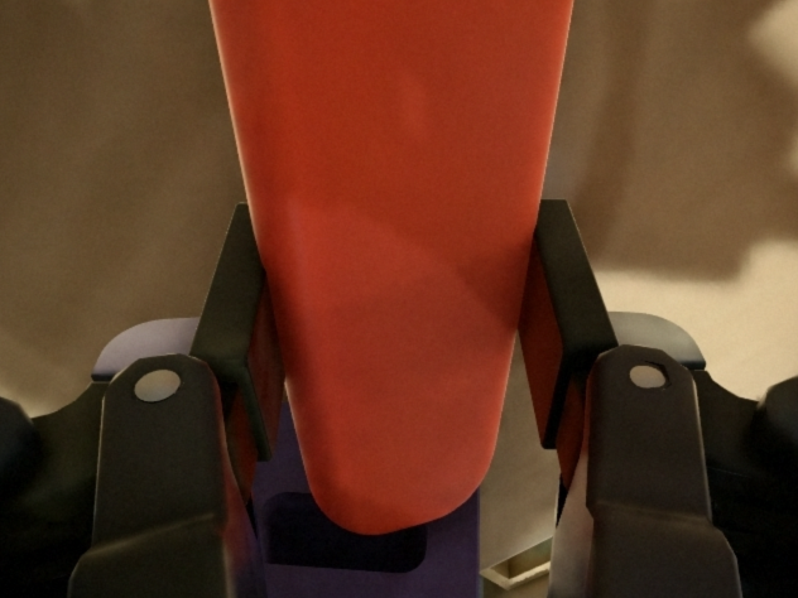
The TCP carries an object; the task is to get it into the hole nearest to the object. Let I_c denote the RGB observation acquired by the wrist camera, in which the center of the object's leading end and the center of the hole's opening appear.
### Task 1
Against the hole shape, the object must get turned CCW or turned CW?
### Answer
CW

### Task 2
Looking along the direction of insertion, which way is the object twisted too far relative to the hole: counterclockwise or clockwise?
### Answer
counterclockwise

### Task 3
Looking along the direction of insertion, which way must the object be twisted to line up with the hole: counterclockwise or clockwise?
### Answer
clockwise

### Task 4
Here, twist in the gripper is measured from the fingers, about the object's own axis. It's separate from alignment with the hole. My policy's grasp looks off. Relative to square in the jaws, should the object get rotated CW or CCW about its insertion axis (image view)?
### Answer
CW

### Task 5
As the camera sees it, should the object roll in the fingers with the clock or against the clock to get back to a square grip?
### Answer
with the clock

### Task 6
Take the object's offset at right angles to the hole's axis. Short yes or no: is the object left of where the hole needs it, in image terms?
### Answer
No

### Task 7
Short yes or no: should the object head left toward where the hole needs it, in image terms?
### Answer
Yes
